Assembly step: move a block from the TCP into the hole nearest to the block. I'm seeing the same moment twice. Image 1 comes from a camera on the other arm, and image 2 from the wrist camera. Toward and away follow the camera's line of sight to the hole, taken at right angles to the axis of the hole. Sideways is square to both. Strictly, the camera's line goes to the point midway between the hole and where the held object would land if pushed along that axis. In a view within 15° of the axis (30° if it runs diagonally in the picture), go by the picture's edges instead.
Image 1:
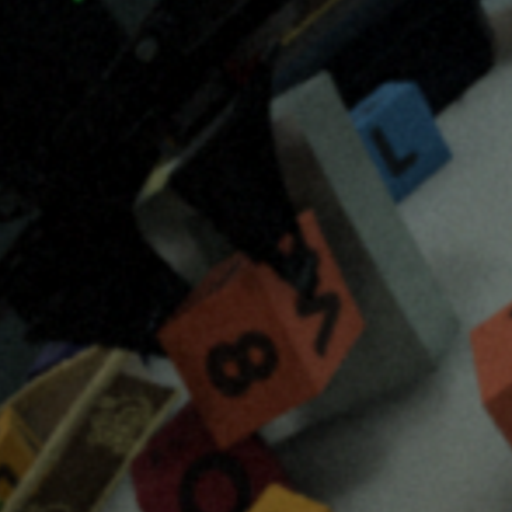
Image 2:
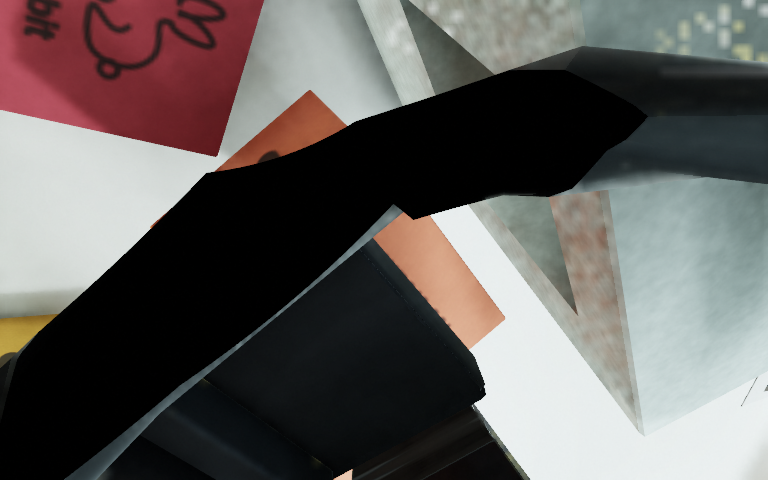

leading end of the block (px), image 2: [407, 202]
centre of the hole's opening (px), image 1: [255, 249]

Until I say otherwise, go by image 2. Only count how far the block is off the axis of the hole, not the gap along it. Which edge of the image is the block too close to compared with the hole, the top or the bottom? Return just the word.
bottom

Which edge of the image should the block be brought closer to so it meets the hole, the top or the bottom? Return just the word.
top
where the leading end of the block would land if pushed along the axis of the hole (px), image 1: [306, 269]
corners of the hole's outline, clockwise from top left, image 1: [182, 221], [269, 170], [331, 277], [244, 322]
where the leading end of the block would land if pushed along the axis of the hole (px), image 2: [470, 167]
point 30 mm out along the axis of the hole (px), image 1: [220, 299]
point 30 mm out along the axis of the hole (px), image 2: [345, 227]

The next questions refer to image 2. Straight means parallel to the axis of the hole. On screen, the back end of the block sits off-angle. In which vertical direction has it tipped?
Down

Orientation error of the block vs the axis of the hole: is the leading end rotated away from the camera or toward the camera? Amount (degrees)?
away, 1 degree

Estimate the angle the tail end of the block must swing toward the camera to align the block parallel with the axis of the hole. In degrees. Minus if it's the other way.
-1
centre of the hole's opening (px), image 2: [485, 150]
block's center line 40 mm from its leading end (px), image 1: [246, 349]

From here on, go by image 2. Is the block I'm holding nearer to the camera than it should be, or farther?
It's farther than it should be.

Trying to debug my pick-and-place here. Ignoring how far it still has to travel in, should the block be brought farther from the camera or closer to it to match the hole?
Closer
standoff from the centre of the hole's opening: 16.4 mm
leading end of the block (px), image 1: [288, 296]

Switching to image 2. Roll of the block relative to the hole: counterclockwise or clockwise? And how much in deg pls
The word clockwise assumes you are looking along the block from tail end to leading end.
0 degrees

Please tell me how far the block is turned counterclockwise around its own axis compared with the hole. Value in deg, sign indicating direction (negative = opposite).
0
